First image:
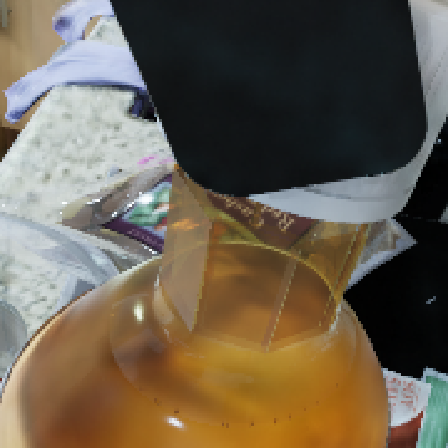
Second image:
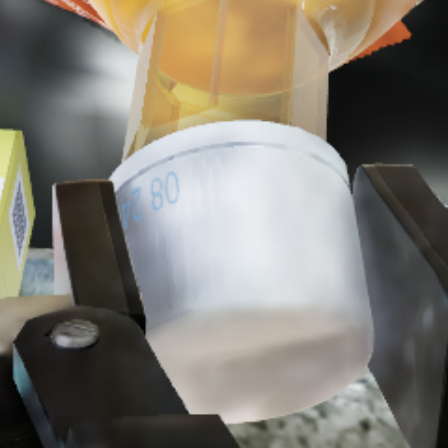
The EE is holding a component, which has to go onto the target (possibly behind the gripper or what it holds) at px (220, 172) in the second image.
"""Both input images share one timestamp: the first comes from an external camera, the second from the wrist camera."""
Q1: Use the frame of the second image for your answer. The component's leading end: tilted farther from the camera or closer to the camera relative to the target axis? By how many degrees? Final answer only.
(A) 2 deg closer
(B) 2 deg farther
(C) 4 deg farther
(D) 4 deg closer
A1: D

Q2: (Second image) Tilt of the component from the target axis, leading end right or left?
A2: Left

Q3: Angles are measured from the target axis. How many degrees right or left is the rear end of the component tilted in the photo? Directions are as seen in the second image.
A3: 10° right.
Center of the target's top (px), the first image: [287, 180]
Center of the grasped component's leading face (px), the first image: [294, 151]
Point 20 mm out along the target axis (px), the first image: [326, 41]
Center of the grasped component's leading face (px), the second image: [223, 197]
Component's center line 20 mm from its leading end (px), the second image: [242, 336]
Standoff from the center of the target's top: 4.3 mm
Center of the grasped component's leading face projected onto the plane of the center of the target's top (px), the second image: [225, 172]
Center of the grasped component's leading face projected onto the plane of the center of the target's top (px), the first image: [287, 177]
